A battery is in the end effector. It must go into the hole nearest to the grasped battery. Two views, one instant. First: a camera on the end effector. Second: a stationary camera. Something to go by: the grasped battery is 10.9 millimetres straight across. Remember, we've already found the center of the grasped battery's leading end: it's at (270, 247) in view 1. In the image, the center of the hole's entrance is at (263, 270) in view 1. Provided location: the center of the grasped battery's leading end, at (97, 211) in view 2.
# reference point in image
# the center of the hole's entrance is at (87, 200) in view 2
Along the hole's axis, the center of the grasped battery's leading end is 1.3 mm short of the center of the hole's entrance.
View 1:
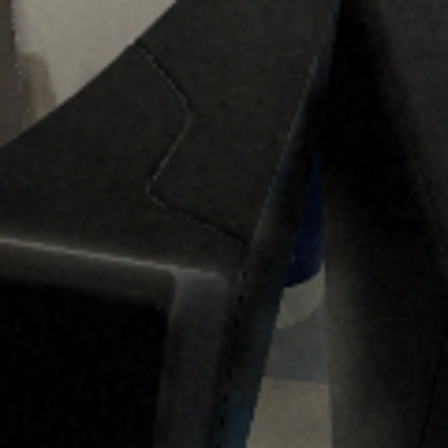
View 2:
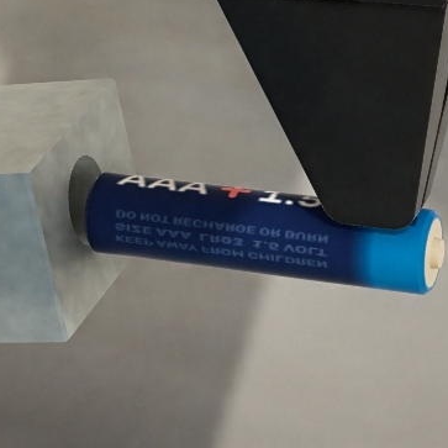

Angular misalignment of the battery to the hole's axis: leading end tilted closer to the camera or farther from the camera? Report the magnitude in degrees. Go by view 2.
4 deg closer
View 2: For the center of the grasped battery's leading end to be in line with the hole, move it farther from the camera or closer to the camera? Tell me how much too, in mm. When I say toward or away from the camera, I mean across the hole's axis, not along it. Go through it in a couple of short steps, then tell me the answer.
View 2: leading end at (97, 211), hole at (87, 200)
View 1: leading end at (270, 247), hole at (263, 270)
Let g be the gap along the axis, d the offset away from view 2's camera, and s the offset downward in view 2
s ≈ 1.6 mm
In view 2 it looks 1.3 mm out along the axis: 0.91 g + 0.42 d = 1.3
In view 1 it looks 0.2 mm across the axis (right is positive): -0.96 d + 0.29 s = 0.2
Solving: g = 1.3 mm, d = 0.3 mm
=> 0.3 mm closer
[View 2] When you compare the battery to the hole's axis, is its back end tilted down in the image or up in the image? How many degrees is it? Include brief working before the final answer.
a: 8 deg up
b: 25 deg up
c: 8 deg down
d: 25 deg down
Leading end at (97, 211)
30 mm back along its center line: (313, 238)
If it were straight, that would be at (309, 204)
The difference has a component of 34.4 px down in the image
At about 7.78 px/mm, that's 34.4 / 7.78 = 4.4 mm
Its back end leans asin(4.4 / 30) = 8° that way, so its leading end points up in the image
=> c
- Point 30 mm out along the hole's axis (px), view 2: (299, 192)
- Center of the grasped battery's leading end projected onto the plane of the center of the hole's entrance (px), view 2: (88, 211)
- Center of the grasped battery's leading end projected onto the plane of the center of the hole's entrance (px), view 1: (268, 256)
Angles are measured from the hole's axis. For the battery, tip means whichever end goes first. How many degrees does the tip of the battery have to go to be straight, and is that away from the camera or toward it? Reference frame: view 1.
9°, away from the camera
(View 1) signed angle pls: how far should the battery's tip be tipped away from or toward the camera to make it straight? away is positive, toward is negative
+9°
